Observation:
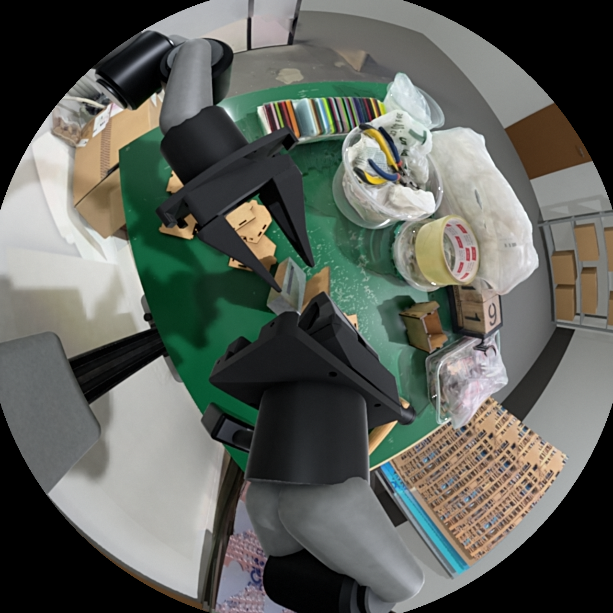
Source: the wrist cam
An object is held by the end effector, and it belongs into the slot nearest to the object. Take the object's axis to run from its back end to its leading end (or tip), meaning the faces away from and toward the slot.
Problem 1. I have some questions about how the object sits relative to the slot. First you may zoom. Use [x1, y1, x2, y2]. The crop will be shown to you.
[200, 240, 340, 380]
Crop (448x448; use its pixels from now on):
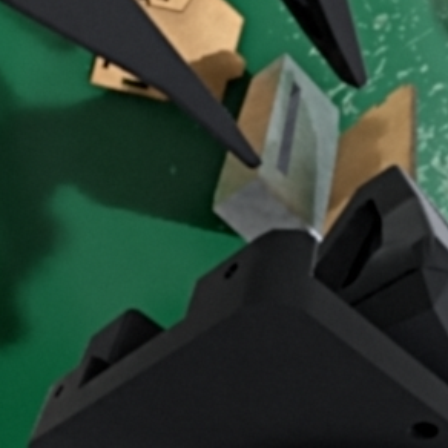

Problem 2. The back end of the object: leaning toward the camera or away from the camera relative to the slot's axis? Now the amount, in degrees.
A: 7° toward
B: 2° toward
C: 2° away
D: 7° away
A

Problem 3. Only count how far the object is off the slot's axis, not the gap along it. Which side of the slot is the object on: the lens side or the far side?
the lens side

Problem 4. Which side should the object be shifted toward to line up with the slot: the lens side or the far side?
the far side

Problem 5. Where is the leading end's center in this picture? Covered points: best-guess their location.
(334, 187)

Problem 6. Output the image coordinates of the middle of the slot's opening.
(290, 123)

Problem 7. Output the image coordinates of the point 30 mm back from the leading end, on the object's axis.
(411, 134)

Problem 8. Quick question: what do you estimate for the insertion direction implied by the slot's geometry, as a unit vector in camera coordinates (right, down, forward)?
[-0.77, 0.50, 0.38]

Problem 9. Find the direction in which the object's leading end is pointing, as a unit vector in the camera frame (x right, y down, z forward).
[-0.73, 0.48, 0.49]

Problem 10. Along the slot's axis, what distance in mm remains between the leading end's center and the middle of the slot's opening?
7 mm
